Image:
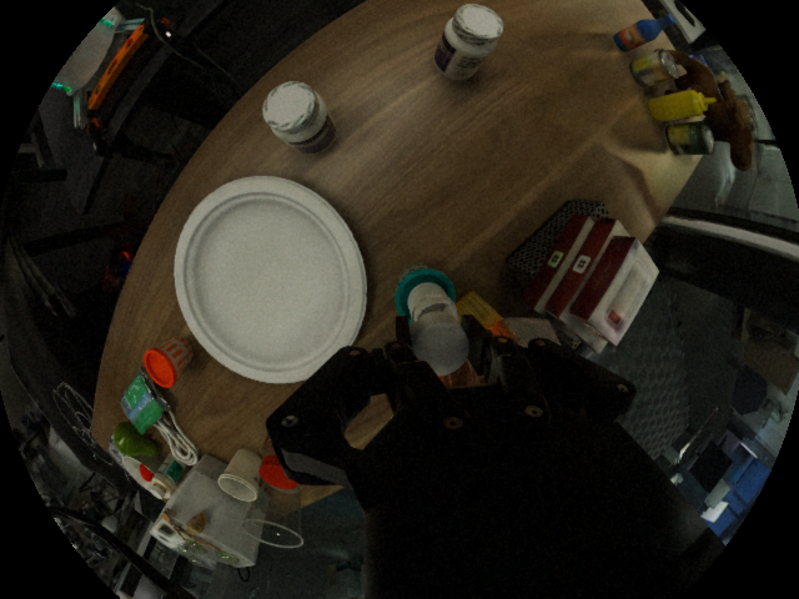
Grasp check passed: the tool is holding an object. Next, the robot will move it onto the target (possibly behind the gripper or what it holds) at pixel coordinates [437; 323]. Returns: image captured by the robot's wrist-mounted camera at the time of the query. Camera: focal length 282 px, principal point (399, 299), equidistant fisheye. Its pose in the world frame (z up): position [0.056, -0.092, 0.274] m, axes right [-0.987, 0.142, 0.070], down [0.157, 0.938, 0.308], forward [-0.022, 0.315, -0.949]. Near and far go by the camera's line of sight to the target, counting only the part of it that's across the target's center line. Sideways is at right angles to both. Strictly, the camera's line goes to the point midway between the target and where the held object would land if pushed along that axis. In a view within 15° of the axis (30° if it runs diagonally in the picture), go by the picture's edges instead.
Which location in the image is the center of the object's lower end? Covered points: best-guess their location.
(435, 336)
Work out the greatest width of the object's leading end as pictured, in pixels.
54 px
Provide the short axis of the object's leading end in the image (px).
48 px
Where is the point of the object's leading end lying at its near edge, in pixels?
(424, 314)
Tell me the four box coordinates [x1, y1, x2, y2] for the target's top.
[415, 302, 459, 343]
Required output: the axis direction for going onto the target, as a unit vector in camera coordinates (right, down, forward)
[-0.07, -0.31, 0.95]
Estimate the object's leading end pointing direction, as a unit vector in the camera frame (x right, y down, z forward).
[-0.06, -0.30, 0.95]
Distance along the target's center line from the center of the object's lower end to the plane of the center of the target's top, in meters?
0.0196 m
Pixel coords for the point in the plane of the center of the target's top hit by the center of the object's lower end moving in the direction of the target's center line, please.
(429, 324)
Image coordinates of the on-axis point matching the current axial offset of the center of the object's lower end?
(444, 335)
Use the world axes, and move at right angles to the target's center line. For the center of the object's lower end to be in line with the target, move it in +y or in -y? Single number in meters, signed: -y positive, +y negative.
-0.0003
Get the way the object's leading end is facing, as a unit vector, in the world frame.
[-0.01, 0.01, -1.00]
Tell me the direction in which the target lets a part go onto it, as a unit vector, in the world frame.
[0.00, 0.00, -1.00]
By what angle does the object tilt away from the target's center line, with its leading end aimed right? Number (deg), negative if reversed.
0
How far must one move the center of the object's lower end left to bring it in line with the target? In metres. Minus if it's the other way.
-0.0050
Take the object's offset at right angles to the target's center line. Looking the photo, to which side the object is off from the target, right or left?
Left
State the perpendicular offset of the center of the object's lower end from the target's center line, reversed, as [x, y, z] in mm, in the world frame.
[-5.3, 0.3, 0.0]
